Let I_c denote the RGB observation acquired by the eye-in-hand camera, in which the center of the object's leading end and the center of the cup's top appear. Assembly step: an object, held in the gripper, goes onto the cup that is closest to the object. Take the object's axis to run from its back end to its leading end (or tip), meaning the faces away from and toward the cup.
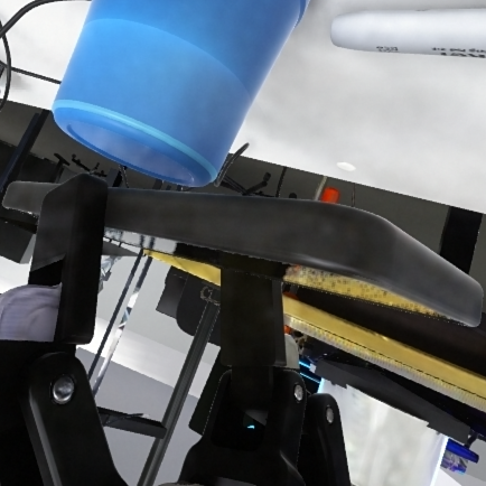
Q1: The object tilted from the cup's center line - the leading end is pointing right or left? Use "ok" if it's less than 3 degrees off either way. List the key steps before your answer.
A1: Leading end at (192, 220)
10 mm back along its center line: (183, 253)
If it were straight, that would be at (179, 252)
The difference has a component of 3.9 px right
At about 3.41 px/mm, that's 3.9 / 3.41 = 1.1 mm
Its back end leans asin(1.1 / 10) = 6° that way, so its leading end points left
Answer: Left
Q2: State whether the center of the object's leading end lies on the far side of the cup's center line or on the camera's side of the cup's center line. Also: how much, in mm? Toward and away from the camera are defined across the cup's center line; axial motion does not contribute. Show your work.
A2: Leading end at (192, 220), cup at (130, 156)
Gap along the axis ≈ 13.2 mm
Pushed straight on, it lands at (208, 179)
Its miss has a component of 8.1 px towards the camera
Scale that way ≈ 0.58 px/mm
Offset = 8.1 / 0.58 = 14.0 mm
Answer: Camera's side, 14.0 mm
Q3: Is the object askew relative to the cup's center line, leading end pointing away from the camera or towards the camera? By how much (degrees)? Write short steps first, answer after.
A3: If it were straight, the object would be seen about 85° from end-on
It's seen about 83° from end-on
Its back end leans 85 - 83 = 2° towards the camera, so its leading end points away from the camera
Answer: Away, 2 degrees
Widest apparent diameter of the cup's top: 168 px
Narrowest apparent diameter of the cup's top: 30 px
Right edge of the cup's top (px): (206, 187)
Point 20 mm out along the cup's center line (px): (105, 211)
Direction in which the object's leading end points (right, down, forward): [0.26, -0.94, 0.23]
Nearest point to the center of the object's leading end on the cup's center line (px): (114, 192)
